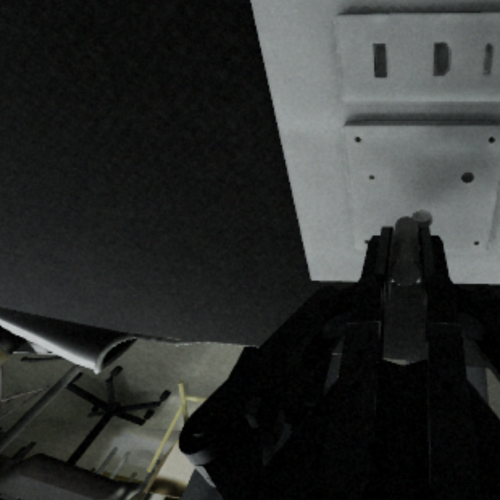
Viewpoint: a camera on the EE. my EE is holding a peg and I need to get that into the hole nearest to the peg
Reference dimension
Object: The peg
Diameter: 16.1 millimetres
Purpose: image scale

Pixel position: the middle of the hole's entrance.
(422, 219)

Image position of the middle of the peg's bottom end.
(406, 226)

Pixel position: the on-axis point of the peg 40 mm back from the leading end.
(405, 262)

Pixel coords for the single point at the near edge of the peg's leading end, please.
(405, 216)

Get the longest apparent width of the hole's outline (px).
22 px

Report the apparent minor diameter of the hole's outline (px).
18 px

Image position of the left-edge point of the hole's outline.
(411, 219)

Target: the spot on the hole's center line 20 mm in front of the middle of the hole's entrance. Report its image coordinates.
(423, 237)

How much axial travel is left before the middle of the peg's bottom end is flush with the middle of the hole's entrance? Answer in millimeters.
20.8 mm

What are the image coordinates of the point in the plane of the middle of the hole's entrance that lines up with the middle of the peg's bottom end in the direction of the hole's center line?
(406, 208)

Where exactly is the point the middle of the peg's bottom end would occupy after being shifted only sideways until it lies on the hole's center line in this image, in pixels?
(423, 237)

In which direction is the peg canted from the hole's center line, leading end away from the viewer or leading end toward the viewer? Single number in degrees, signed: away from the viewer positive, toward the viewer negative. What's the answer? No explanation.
+12

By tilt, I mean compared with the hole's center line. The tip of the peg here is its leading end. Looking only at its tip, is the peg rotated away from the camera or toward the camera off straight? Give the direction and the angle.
Away from the camera, 12°

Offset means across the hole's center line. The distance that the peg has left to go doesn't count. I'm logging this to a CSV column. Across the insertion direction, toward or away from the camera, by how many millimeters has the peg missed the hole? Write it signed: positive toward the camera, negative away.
10.1
